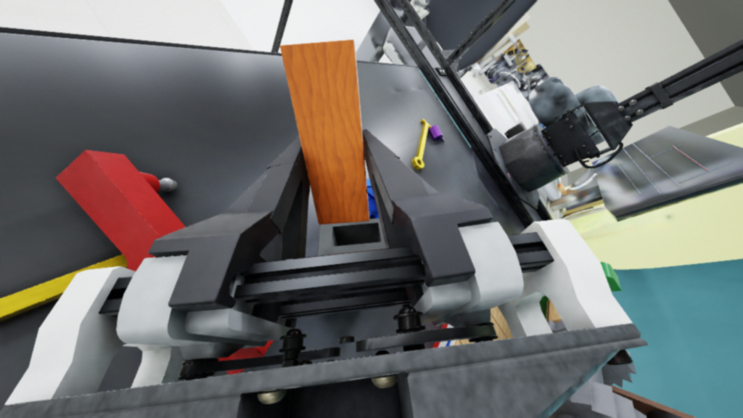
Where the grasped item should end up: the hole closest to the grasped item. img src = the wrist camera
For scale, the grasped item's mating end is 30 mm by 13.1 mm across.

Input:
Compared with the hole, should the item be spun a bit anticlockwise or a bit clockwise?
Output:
anticlockwise
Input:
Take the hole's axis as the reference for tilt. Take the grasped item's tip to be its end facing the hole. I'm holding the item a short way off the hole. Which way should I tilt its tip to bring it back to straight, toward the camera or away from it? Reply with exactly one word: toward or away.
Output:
away
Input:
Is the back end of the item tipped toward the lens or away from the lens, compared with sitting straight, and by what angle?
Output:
Away from the lens, 21°
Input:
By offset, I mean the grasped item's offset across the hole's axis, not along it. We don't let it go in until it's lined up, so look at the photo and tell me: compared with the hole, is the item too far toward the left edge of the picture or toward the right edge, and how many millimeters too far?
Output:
Toward the left edge, 5.9 mm
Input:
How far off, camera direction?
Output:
7.6 mm too close to the camera.
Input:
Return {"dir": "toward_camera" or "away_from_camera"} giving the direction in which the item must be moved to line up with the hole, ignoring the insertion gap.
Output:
{"dir": "away_from_camera"}
